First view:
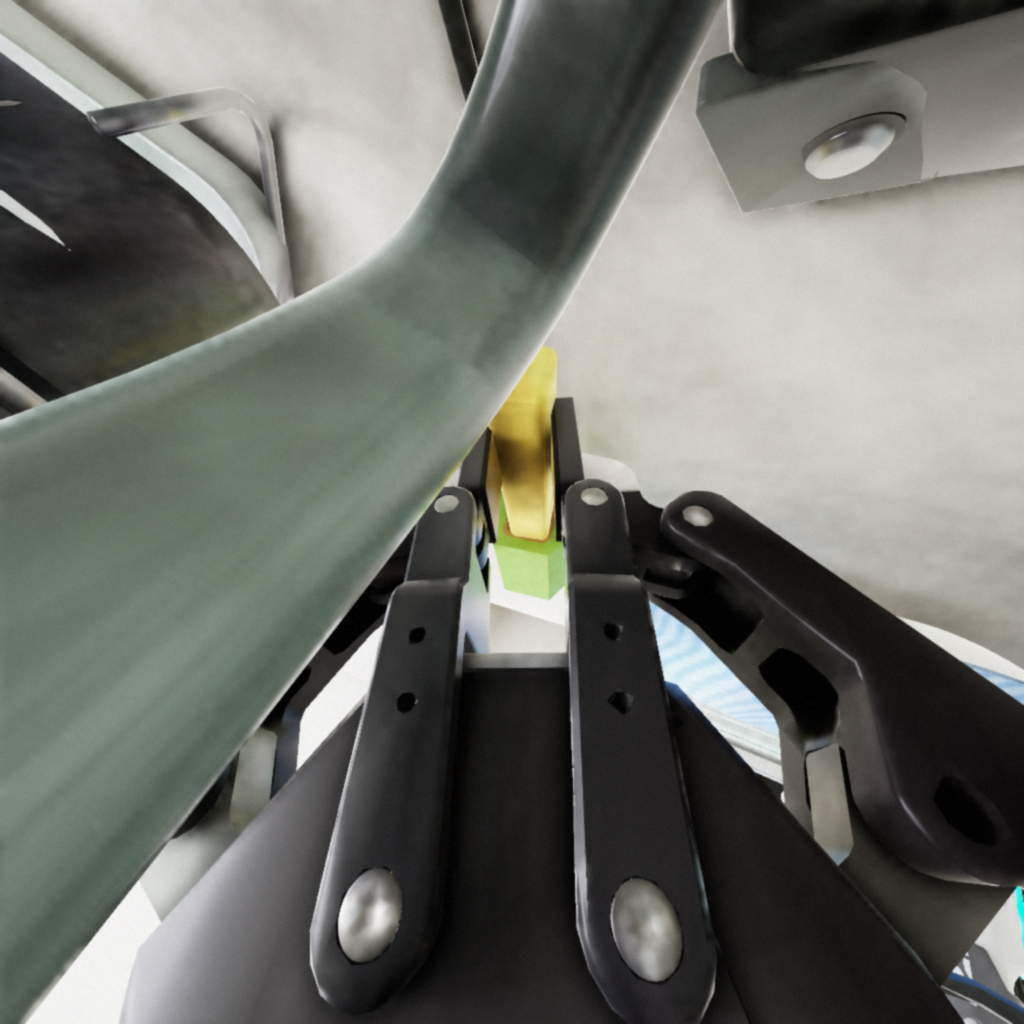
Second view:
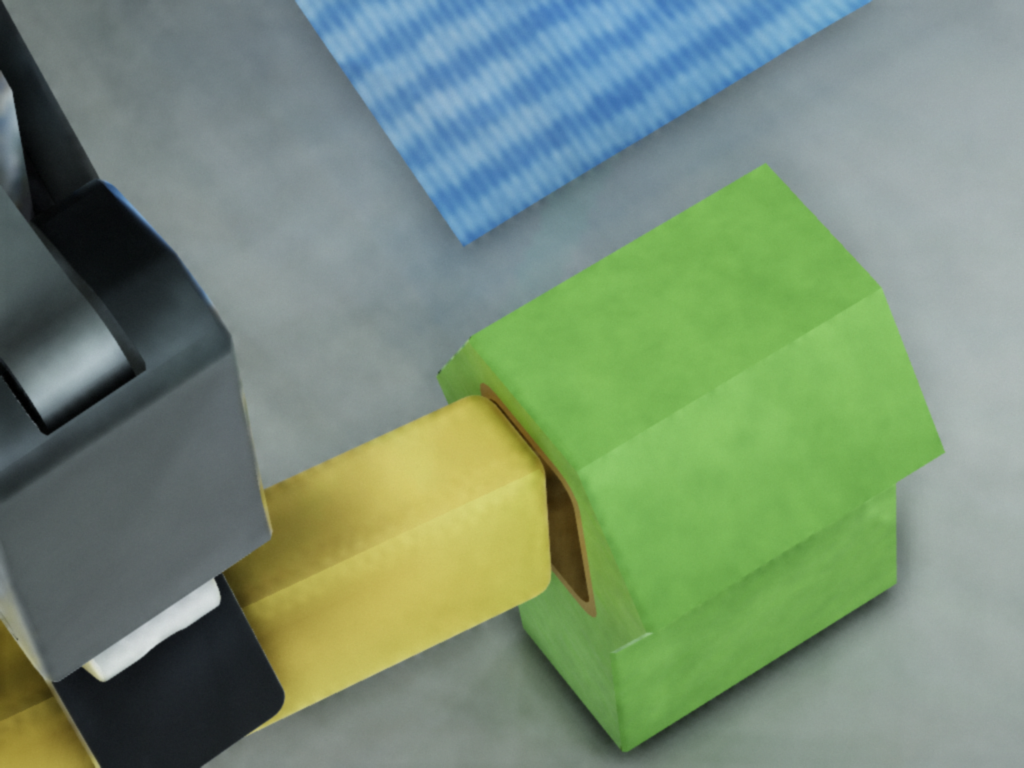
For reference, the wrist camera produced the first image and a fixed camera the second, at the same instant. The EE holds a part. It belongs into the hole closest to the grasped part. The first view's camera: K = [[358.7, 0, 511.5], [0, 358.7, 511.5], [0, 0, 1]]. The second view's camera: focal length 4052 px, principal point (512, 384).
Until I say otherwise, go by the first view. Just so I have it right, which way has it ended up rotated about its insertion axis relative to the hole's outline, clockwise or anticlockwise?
Anticlockwise

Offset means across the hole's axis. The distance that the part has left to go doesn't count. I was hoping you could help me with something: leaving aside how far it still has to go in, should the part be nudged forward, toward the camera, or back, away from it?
back

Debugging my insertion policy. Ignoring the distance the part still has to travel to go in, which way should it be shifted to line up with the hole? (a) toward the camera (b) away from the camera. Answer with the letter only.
b

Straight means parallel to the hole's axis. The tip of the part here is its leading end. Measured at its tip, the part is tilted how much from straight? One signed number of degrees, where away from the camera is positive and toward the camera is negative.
+7°

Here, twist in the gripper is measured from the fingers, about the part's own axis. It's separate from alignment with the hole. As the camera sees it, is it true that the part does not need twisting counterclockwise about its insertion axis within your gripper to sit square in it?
No
